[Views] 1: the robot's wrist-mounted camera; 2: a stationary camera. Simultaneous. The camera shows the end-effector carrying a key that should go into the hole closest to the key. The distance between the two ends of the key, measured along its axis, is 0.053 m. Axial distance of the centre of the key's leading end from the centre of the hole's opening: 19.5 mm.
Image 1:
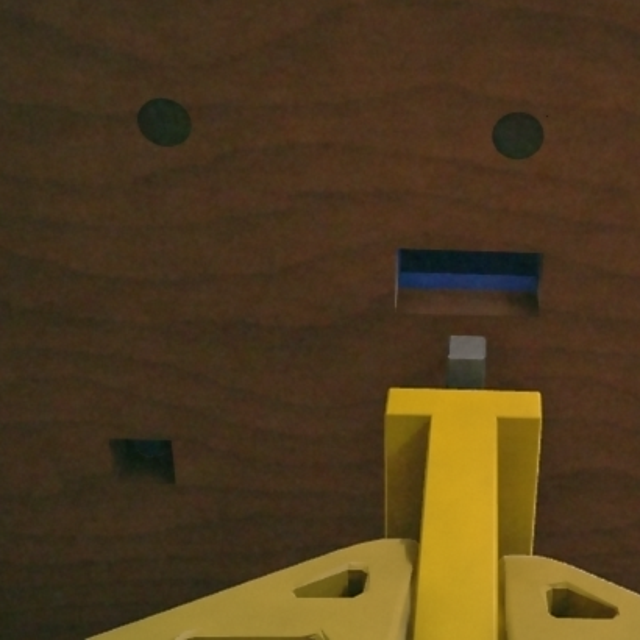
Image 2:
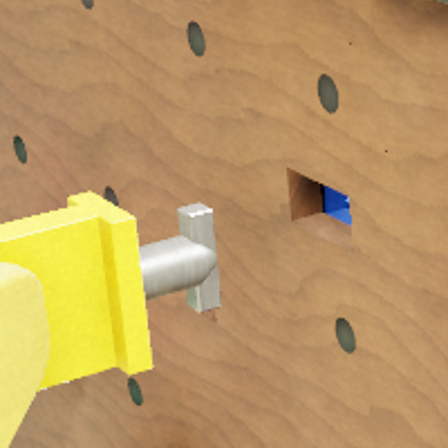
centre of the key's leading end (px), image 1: x=464, y=396
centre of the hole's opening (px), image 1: x=468, y=282
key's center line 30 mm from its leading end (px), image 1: x=456, y=611
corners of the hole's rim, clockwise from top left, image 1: x=395, y=249, x=543, y=253, x=539, y=315, x=395, y=311
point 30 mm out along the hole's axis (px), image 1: x=465, y=440
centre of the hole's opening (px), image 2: x=319, y=209
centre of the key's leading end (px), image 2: x=211, y=254
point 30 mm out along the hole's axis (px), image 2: x=148, y=257
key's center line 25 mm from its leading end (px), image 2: x=58, y=297
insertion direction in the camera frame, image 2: [0.78, -0.28, 0.56]
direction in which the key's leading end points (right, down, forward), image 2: [0.79, -0.27, 0.55]
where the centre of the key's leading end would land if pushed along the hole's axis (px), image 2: x=320, y=223
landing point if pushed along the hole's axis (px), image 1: x=467, y=299
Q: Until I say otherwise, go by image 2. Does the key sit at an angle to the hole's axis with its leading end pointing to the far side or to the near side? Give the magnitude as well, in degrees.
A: near side, 1 deg
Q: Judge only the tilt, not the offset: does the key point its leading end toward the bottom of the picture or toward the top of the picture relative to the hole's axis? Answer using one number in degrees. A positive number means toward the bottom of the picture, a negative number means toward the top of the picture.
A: 0
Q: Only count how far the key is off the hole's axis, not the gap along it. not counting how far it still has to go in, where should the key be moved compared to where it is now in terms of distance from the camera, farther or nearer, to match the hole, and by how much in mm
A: nearer, 1.1 mm
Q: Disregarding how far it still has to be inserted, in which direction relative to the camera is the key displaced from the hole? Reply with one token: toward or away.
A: away
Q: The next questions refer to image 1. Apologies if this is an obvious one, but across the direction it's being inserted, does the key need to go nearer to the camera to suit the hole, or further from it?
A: nearer
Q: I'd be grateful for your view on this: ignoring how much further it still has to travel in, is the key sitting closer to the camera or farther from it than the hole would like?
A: farther
